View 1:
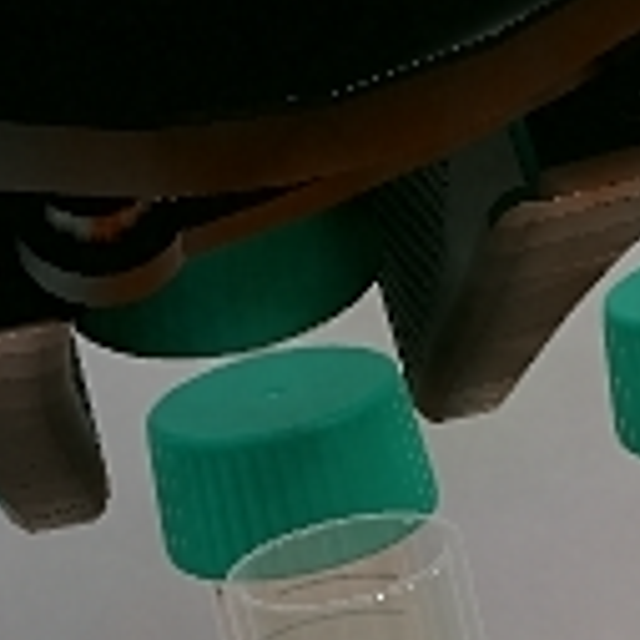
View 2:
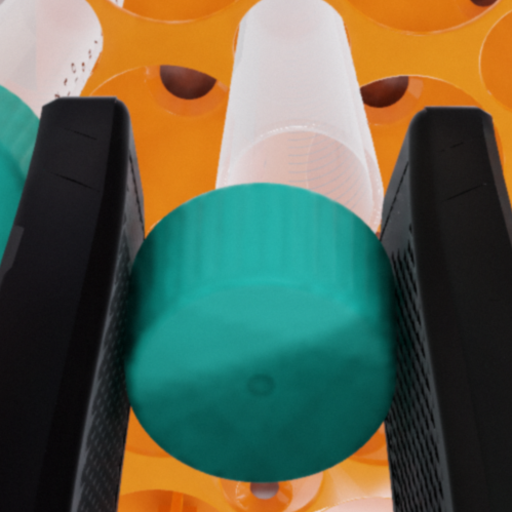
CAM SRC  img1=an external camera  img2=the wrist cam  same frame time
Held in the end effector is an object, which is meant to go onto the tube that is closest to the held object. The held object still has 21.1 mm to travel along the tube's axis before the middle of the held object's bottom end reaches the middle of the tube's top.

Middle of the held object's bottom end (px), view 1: (224, 278)
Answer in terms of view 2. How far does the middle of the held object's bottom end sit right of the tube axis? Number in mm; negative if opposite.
-3
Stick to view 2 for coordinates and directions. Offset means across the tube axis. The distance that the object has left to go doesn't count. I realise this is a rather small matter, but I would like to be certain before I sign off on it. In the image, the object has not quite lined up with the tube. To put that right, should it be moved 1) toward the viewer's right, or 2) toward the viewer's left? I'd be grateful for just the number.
1
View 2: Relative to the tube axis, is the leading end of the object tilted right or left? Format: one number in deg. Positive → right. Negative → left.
0
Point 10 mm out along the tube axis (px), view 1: (311, 424)
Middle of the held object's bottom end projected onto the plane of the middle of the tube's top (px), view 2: (264, 196)
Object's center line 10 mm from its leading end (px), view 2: (260, 376)
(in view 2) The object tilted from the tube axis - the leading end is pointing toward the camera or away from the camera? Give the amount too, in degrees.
Toward, 11°
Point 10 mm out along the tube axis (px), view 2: (301, 242)
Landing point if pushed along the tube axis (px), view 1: (294, 571)
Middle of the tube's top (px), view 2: (299, 200)
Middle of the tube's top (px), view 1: (343, 560)
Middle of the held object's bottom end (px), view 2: (262, 293)
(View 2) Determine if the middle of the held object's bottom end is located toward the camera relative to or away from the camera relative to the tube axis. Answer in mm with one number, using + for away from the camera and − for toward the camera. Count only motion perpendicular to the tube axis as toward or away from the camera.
0
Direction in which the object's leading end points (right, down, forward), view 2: [0.00, -0.48, 0.88]
